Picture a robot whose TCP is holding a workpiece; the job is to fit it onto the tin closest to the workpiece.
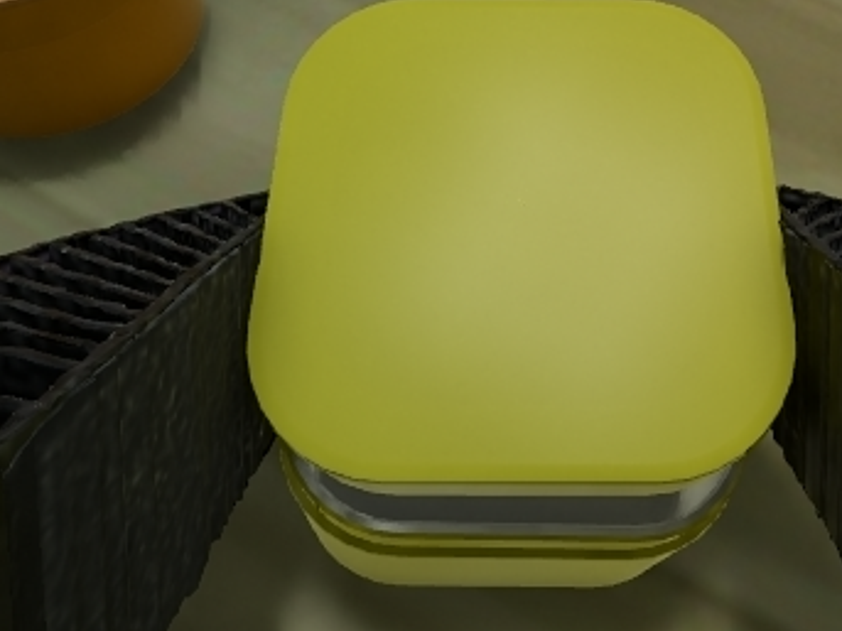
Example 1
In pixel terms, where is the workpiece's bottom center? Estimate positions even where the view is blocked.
(524, 240)
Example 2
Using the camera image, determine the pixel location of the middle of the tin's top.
(522, 299)
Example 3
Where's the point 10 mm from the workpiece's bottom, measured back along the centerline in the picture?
(523, 208)
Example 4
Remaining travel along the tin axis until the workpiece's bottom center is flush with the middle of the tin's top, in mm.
7.7 mm
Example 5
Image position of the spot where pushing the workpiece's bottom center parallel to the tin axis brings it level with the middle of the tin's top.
(518, 266)
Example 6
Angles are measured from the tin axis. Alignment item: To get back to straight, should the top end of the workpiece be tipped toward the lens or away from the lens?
The top end should be tipped 7° away from the lens.
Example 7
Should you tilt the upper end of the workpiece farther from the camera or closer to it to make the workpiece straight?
farther
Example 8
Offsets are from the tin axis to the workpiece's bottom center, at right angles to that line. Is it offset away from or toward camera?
Away
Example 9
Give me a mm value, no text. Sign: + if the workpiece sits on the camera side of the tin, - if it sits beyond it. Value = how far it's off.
-4.0
